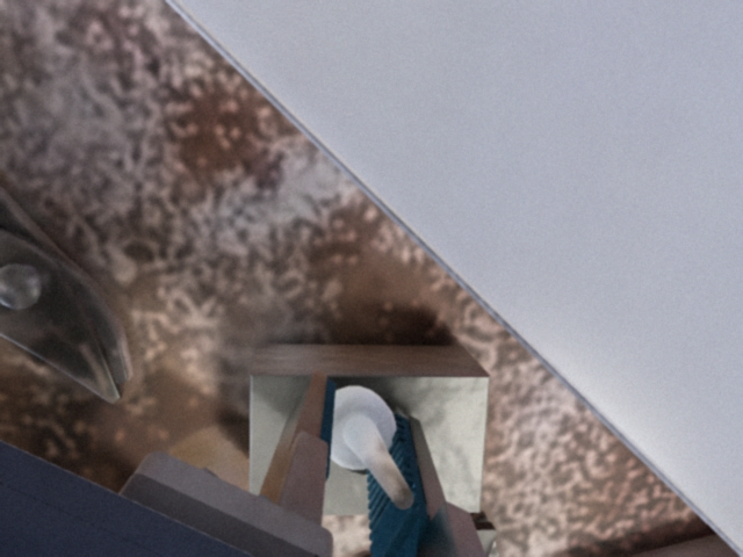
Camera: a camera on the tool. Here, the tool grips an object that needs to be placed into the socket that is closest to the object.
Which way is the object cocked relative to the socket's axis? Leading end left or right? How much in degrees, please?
5° left

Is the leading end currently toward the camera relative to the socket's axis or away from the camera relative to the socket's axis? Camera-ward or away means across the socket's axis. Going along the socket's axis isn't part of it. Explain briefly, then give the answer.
Leading end at (352, 421), socket at (370, 436)
Gap along the axis ≈ 2.3 mm
Pushed straight in, it lands at (352, 418)
Its miss has a component of 22.0 px toward the camera
Scale that way ≈ 3.46 px/mm
Offset = 22.0 / 3.46 = 6.4 mm
Answer: toward

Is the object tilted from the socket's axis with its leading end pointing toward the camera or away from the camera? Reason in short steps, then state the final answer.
If it were straight, the object would be seen about 23° from end-on
It's seen about 12° from end-on
Its back end leans 23 - 12 = 11° toward the camera, so its leading end points away from the camera
Answer: away

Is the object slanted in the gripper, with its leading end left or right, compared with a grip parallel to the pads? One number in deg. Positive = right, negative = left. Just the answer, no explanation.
1
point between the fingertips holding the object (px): (353, 422)
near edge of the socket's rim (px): (361, 398)
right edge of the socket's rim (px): (410, 426)
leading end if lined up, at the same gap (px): (371, 440)
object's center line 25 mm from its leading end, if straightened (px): (361, 464)
